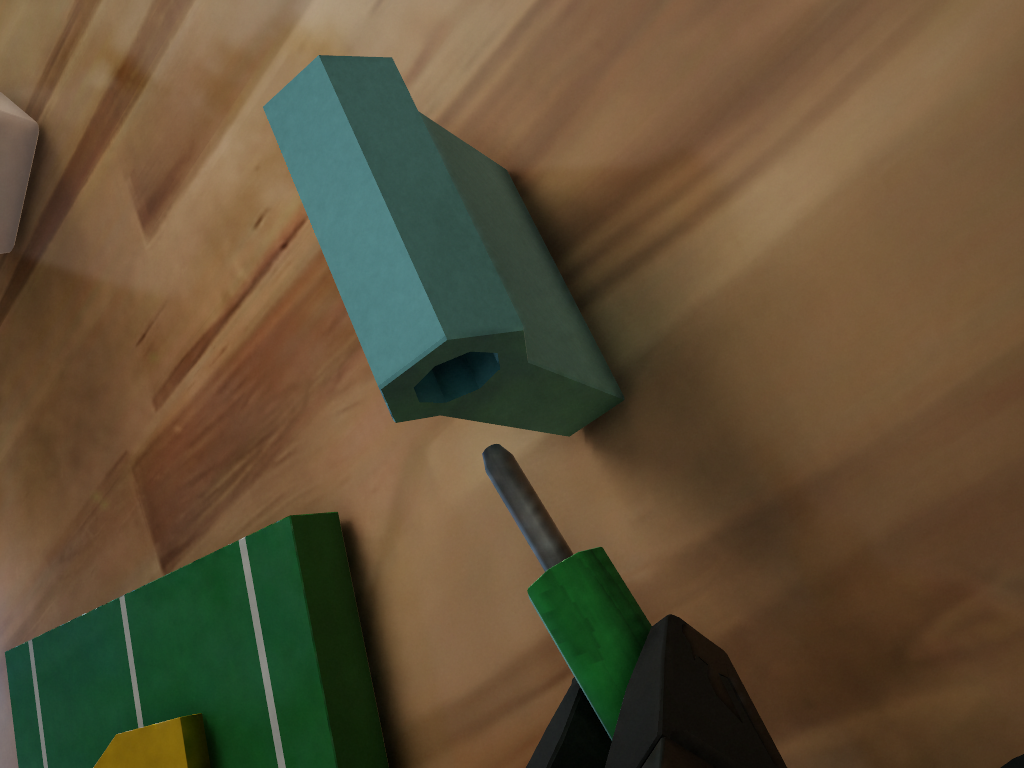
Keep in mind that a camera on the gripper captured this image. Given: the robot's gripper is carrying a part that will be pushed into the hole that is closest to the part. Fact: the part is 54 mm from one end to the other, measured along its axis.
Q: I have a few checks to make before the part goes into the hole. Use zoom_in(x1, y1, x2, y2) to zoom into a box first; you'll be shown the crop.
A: zoom_in(190, 248, 710, 768)
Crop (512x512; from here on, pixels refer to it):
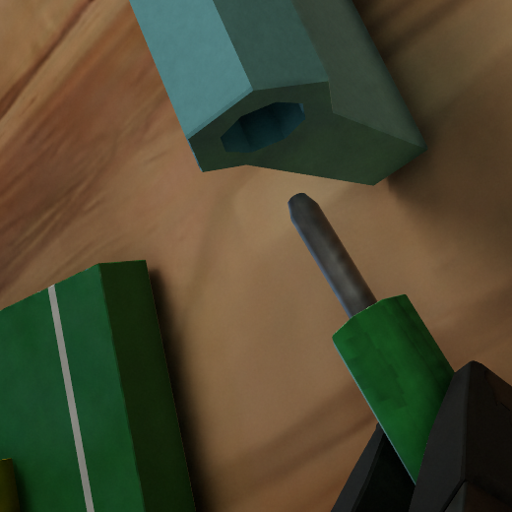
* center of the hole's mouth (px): [263, 127]
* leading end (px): [295, 197]
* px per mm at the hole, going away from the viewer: 2.7
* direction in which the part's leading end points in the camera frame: [-0.49, -0.78, 0.40]
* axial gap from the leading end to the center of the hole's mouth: 0.0090 m
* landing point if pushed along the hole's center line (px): [274, 150]
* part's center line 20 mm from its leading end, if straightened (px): [345, 307]
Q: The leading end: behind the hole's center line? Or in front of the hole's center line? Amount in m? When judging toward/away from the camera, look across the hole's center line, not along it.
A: 0.0099 m behind
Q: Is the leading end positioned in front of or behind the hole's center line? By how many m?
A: 0.0099 m behind
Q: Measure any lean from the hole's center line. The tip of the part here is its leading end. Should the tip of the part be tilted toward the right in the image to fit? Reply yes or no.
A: yes
